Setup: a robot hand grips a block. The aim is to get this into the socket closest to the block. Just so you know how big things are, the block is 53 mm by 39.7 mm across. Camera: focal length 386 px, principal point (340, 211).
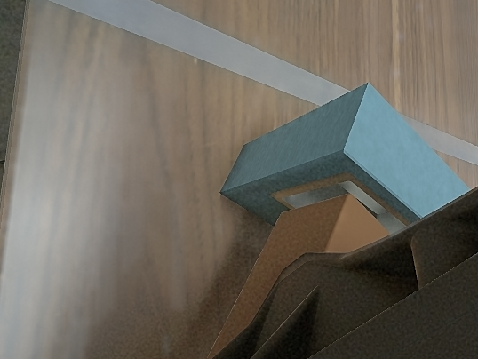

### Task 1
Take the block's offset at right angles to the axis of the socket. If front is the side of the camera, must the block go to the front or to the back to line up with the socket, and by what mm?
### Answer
To the back, 5.7 mm.
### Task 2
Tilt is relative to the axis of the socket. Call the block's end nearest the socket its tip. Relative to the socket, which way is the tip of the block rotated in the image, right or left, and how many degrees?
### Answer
Right, 2 degrees
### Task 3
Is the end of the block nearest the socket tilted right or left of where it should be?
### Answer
right
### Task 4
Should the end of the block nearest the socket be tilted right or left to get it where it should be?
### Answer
left
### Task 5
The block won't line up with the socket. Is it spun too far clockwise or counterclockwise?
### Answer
It's spun 2° too far clockwise.
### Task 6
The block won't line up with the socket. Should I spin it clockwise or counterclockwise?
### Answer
Spin it 2° counterclockwise.
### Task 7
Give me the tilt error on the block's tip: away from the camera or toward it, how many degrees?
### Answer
Away from the camera, 8°
